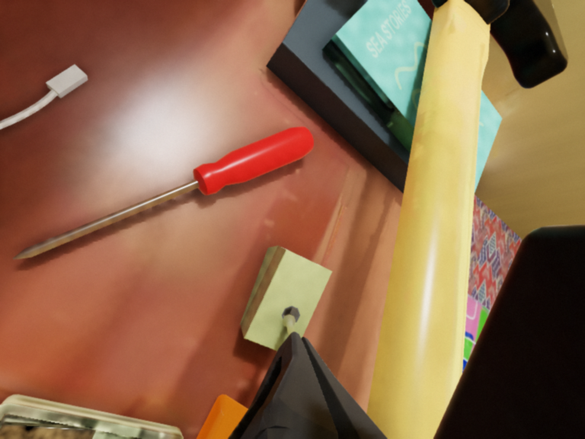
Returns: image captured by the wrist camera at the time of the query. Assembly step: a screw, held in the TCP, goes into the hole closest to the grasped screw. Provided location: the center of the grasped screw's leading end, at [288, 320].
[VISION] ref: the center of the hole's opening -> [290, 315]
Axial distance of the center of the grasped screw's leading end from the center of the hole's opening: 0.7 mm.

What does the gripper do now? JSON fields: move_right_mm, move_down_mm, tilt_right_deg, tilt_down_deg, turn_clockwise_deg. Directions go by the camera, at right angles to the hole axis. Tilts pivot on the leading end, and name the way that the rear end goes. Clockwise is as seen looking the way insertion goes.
{"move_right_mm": 1.5, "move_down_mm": -2.6, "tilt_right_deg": 9, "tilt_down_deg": -5, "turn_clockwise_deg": 0}
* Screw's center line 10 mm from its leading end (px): [290, 327]
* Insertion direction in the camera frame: [-0.25, -0.02, 0.97]
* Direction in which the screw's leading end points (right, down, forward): [-0.10, -0.10, 0.99]
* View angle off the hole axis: 23°
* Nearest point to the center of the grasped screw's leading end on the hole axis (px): [291, 315]
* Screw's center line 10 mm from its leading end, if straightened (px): [293, 326]
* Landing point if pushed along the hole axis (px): [288, 319]
